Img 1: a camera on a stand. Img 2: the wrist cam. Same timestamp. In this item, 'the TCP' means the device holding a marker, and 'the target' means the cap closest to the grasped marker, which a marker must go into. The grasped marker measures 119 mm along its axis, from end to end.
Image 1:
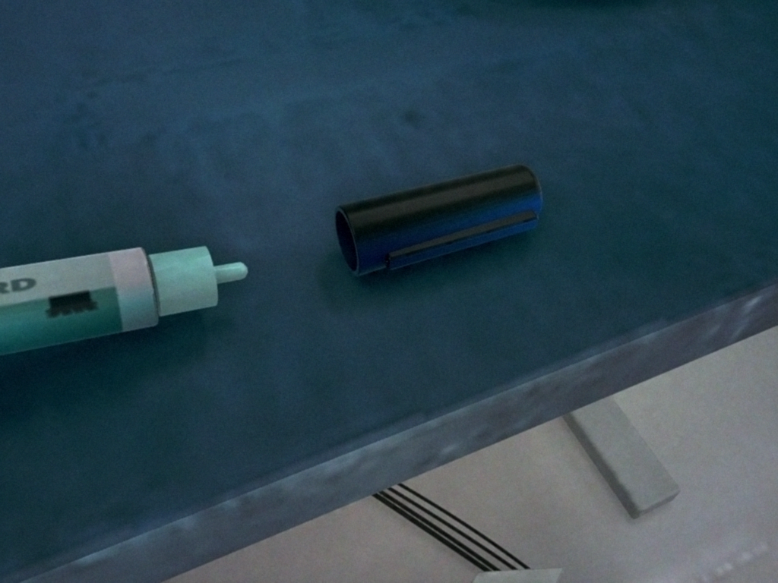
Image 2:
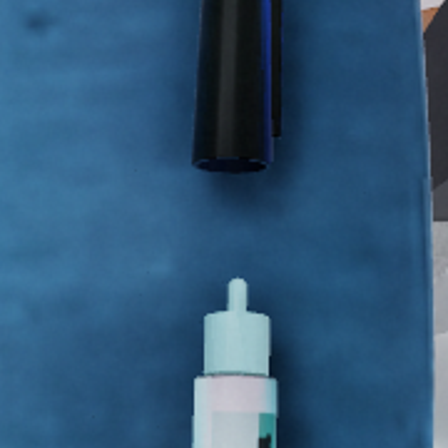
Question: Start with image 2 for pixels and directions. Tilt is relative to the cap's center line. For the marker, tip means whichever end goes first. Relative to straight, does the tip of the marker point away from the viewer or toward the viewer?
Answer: away
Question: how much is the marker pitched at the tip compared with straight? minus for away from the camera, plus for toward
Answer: -9°
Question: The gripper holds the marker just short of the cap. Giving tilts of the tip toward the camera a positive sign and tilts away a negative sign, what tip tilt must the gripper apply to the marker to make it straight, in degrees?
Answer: +9°
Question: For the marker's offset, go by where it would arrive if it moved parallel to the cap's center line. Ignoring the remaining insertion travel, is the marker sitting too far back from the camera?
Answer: No.
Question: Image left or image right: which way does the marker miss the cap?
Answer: Image right
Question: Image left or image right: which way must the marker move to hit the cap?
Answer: Image left
